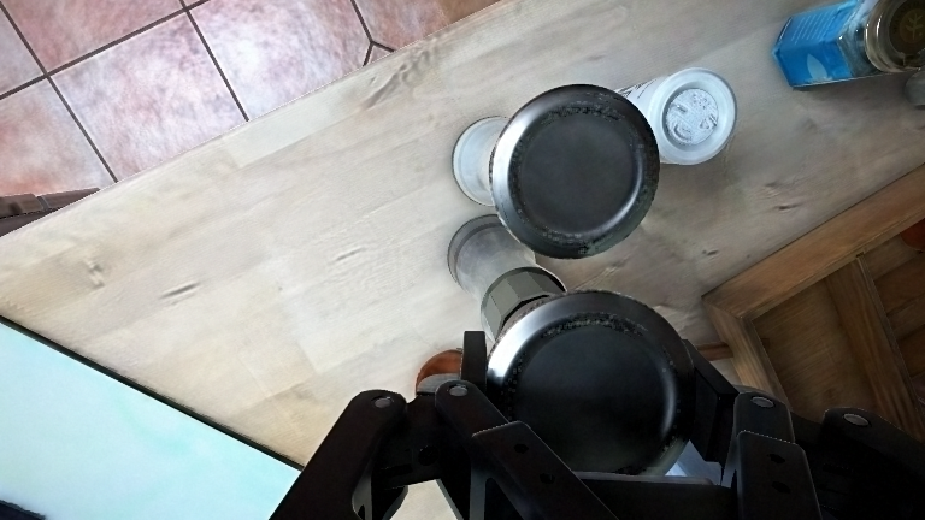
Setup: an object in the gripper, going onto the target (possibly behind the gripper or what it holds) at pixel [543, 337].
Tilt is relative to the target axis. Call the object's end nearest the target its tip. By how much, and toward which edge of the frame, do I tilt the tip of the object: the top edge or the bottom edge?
12° toward the top edge
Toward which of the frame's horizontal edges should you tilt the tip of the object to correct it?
Toward the top edge
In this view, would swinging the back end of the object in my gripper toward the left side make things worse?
Yes
